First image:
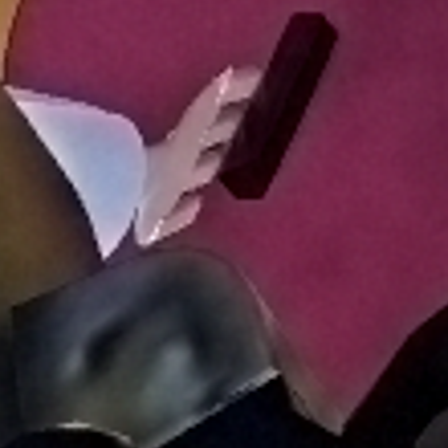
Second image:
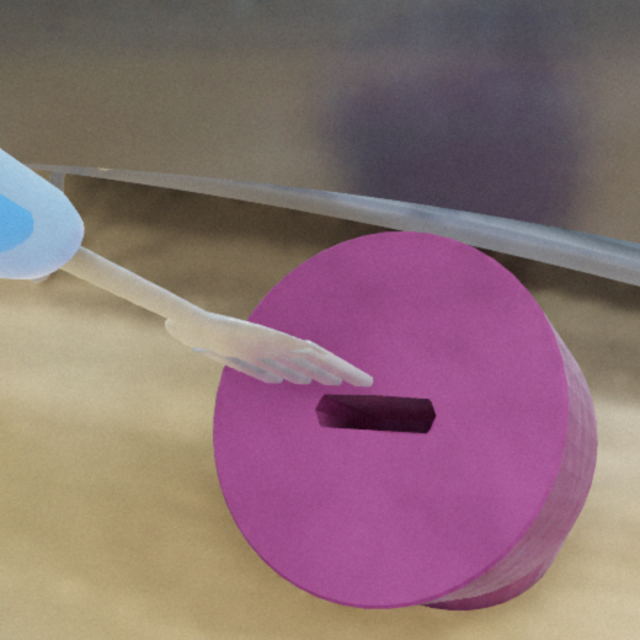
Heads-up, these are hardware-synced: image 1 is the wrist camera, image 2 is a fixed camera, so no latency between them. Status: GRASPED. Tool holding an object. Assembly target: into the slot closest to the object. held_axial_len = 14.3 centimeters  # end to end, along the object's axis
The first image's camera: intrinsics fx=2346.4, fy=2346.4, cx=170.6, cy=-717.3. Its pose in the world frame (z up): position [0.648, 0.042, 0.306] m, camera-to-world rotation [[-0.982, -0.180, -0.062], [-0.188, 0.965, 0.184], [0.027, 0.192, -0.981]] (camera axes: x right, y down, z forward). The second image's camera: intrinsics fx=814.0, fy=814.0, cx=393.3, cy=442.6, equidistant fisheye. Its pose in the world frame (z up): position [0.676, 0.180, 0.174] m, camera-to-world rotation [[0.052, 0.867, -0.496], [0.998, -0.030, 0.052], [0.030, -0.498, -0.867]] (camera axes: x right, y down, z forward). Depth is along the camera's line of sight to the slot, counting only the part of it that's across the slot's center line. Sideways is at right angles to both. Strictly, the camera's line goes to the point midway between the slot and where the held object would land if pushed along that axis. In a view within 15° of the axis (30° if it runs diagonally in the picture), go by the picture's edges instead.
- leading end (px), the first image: (221, 143)
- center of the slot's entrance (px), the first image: (278, 105)
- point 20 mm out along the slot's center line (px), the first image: (248, 112)
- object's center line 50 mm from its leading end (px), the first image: (108, 186)
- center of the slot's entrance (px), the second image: (373, 412)
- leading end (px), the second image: (318, 380)
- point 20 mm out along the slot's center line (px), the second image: (323, 390)
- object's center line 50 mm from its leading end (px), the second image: (87, 268)
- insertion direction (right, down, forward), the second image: [0.37, 0.14, 0.92]
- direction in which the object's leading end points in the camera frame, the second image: [0.35, 0.14, 0.93]
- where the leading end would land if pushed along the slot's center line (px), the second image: (390, 413)
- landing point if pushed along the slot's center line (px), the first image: (266, 130)

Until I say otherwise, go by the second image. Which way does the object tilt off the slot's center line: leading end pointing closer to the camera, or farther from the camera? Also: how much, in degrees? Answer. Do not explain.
farther, 0.9°

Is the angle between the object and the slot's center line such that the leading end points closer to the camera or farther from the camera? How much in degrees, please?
farther, 0.9°

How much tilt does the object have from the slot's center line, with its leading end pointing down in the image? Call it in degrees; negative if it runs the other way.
0.5

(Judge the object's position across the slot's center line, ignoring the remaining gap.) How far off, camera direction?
3 mm too close to the camera.

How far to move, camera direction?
3 mm away from the camera.

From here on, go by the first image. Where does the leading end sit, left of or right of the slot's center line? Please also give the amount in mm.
left, 1 mm

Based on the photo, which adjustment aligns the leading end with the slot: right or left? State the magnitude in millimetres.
right, 1 mm
